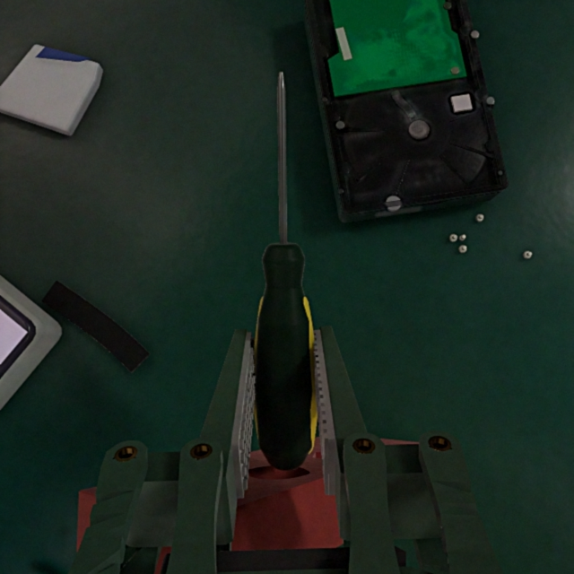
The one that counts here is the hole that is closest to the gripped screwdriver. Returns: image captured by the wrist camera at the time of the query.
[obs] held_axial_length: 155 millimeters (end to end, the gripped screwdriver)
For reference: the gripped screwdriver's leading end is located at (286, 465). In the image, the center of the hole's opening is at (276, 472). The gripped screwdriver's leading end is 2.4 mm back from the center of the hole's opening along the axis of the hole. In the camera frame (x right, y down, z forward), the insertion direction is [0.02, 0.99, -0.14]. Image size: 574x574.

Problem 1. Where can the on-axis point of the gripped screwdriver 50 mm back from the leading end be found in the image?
(285, 350)

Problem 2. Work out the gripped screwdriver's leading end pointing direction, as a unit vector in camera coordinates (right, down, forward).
[0.01, 0.98, 0.19]

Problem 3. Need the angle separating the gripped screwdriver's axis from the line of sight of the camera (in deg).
60°

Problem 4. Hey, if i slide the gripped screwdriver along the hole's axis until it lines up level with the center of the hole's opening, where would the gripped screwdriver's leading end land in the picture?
(286, 470)

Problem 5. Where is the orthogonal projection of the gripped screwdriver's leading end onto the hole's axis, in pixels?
(276, 466)

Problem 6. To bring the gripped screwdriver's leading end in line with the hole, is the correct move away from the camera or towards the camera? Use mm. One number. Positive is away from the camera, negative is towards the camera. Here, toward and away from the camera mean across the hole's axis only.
-1.7

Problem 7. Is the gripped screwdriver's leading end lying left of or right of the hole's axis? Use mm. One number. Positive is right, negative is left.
4.0

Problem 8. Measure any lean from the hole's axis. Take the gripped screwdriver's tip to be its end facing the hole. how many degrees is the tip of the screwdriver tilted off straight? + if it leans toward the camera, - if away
-18°

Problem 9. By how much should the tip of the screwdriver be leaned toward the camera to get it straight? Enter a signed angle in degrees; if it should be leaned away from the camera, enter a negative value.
18°

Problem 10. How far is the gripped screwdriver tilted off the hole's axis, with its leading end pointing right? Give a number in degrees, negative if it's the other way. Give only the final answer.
0
